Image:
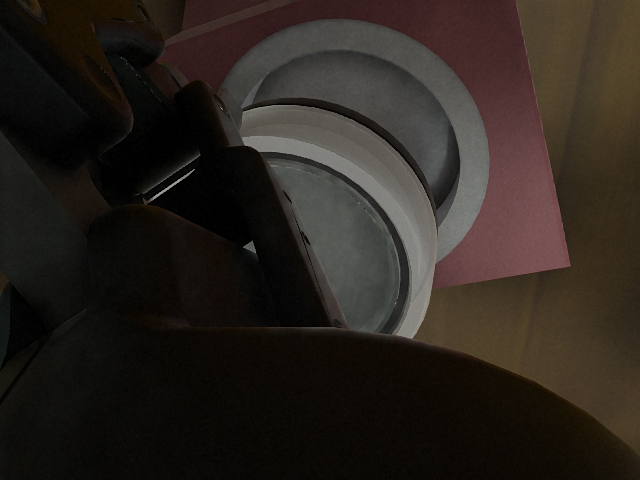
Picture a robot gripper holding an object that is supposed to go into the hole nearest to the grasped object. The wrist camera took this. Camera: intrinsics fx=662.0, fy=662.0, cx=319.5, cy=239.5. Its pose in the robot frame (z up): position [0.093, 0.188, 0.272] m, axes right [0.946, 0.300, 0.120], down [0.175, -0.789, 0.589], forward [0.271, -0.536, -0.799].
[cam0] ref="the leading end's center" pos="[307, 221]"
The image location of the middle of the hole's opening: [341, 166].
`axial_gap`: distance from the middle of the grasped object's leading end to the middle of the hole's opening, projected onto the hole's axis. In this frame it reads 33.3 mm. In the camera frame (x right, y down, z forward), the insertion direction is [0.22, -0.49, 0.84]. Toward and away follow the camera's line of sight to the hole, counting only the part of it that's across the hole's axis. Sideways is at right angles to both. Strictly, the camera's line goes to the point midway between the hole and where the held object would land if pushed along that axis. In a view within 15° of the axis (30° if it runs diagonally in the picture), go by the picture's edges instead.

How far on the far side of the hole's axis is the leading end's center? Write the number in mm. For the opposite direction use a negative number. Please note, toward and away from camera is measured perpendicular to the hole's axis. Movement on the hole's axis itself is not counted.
+3
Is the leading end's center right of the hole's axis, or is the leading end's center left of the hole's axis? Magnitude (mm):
left, 2 mm
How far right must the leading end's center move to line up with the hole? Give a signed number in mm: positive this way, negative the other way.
+2
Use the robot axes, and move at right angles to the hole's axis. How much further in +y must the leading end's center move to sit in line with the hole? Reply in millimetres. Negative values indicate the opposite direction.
+3
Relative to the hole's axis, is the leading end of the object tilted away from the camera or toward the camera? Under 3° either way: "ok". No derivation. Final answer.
ok
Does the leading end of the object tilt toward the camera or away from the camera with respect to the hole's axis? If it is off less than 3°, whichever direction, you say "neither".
neither
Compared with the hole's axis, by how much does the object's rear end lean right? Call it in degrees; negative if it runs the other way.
0
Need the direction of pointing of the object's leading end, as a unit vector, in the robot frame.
[0.36, 0.00, -0.93]
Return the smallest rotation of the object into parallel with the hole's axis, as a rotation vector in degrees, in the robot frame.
[0, 0, 0]
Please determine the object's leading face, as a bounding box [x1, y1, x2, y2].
[186, 96, 437, 326]
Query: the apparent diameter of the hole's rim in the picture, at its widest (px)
233 px
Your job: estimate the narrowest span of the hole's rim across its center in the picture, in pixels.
210 px
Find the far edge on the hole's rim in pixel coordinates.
[298, 252]
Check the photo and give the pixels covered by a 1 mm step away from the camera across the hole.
2.9
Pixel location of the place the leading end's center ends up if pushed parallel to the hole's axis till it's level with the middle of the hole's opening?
[332, 172]
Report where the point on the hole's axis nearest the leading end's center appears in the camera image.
[318, 215]
